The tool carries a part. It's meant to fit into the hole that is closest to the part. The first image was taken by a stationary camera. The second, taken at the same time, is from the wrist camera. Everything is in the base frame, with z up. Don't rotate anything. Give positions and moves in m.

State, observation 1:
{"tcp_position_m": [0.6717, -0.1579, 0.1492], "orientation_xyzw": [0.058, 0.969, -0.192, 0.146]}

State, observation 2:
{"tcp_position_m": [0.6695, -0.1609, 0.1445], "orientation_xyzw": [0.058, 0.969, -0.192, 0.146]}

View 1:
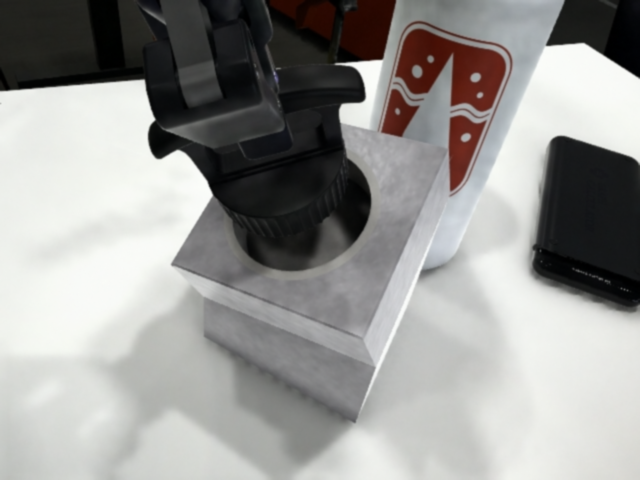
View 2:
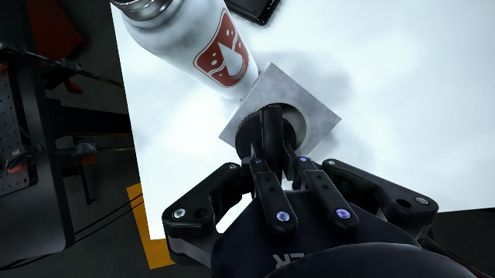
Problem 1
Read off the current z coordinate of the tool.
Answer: 0.1445

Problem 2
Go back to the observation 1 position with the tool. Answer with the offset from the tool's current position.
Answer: [0.0022, 0.0030, 0.0047]

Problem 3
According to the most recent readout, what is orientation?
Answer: [0.058, 0.969, -0.192, 0.146]

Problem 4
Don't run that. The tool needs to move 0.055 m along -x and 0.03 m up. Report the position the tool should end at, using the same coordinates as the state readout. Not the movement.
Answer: [0.6145, -0.1609, 0.1745]
